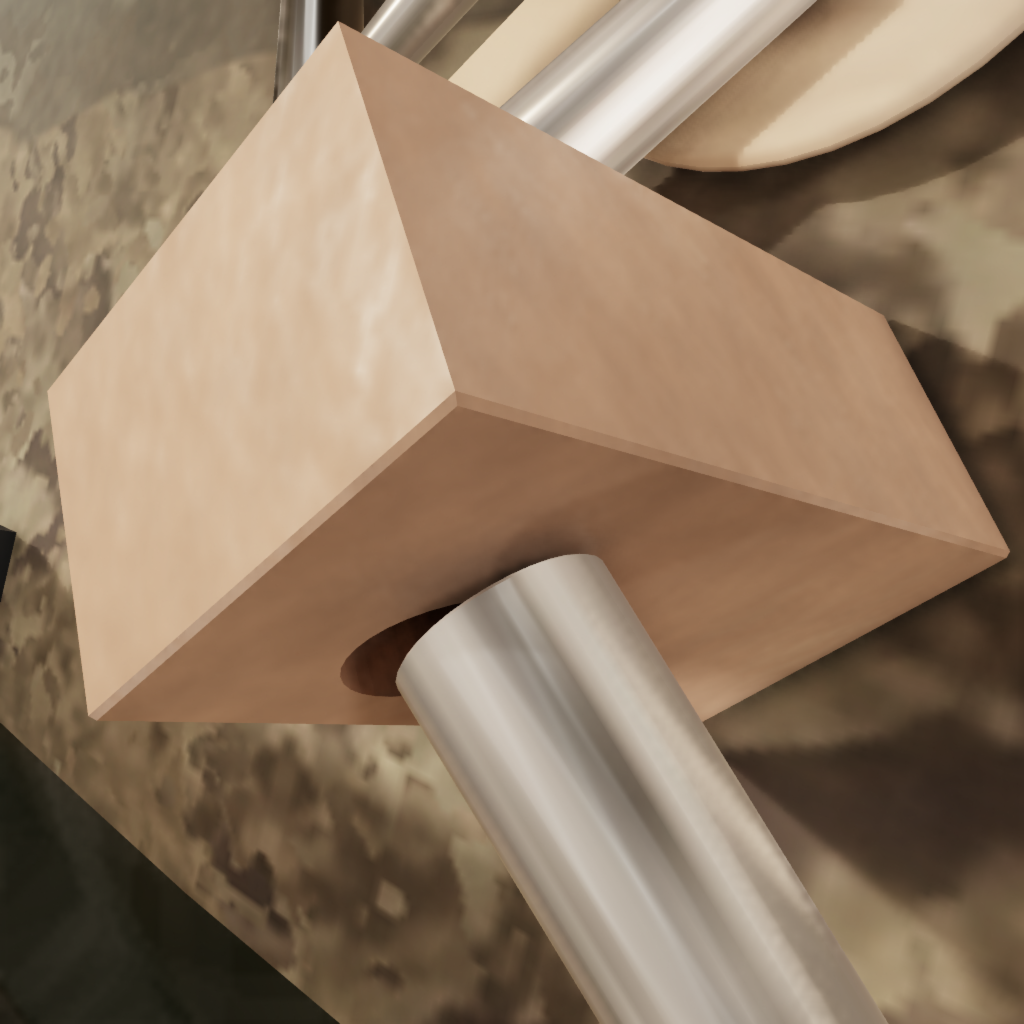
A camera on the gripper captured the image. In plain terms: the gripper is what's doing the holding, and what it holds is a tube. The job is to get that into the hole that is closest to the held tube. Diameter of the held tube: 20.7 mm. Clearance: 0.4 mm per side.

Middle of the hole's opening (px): (449, 650)
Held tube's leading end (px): (500, 623)
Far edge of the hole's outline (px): (462, 684)
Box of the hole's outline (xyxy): [340, 597, 556, 696]
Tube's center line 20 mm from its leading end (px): (624, 826)
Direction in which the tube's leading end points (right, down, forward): [-0.50, -0.78, 0.37]
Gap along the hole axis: 3.4 mm
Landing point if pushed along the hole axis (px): (489, 588)
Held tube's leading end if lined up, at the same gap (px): (458, 682)
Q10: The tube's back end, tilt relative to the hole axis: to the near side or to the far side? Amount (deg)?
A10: 3 degrees to the far side
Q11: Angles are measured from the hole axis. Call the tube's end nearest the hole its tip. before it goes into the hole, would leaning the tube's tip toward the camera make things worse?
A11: yes
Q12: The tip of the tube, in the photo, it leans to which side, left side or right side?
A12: left
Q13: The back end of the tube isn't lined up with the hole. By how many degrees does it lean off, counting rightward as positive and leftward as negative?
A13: +14°
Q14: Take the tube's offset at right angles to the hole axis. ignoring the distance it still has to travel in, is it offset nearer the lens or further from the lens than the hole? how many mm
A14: nearer the lens, 11.7 mm
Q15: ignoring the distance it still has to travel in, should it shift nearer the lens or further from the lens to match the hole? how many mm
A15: further from the lens, 11.7 mm
